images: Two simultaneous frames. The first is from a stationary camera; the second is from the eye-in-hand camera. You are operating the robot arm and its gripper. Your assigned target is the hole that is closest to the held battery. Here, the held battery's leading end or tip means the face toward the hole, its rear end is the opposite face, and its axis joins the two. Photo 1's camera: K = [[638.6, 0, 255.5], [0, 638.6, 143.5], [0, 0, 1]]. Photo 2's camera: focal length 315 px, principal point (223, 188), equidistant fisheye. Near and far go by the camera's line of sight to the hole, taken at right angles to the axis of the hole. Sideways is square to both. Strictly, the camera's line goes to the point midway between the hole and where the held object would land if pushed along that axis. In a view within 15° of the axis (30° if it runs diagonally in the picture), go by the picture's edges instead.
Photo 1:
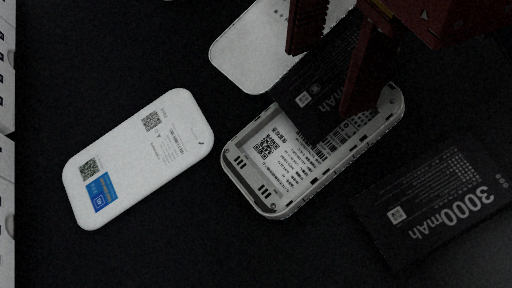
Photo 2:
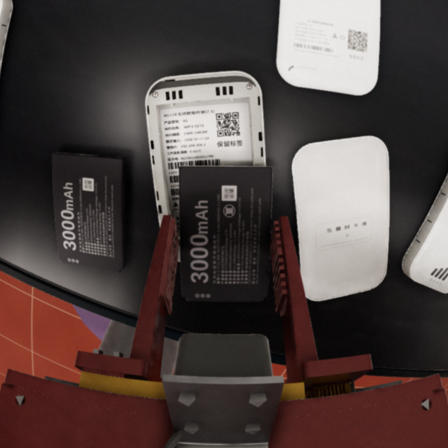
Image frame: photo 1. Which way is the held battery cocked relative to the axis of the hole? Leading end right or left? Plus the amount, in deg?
Right, 7.4 degrees

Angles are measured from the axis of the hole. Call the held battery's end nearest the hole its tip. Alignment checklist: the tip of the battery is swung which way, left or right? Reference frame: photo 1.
right

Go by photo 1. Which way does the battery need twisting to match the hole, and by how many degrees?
Counterclockwise, 4.6°

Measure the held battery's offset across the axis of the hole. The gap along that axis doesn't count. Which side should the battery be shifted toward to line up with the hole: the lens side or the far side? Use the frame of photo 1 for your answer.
the lens side

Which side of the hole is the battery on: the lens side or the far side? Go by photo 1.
the far side

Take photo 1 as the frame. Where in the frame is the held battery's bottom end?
(340, 78)

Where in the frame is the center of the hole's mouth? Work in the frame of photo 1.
(306, 127)

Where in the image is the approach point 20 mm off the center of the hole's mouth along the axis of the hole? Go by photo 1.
(295, 111)

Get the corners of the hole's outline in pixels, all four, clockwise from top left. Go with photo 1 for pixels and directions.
(233, 144), (330, 61), (384, 109), (280, 199)

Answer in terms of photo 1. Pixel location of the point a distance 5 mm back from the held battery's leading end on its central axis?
(337, 74)

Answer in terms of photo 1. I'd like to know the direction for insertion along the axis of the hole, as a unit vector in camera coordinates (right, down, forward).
[0.36, 0.43, 0.83]

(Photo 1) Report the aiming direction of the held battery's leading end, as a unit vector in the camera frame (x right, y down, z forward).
[0.46, 0.36, 0.81]

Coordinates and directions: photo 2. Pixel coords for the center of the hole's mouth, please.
(208, 173)

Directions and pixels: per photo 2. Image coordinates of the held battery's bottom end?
(225, 235)

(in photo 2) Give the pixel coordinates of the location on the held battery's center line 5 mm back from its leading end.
(225, 237)

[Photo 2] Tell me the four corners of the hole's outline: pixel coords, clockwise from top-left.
(155, 104), (250, 96), (258, 236), (171, 242)

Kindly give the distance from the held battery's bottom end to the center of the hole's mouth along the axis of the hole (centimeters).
0.55 cm

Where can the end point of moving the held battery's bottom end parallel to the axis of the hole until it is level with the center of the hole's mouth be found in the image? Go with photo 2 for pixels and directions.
(225, 231)

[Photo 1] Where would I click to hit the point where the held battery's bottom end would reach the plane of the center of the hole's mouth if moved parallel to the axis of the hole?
(342, 83)

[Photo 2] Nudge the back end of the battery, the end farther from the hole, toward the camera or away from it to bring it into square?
Away from it

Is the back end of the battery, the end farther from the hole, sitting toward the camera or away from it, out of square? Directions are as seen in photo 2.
Toward the camera
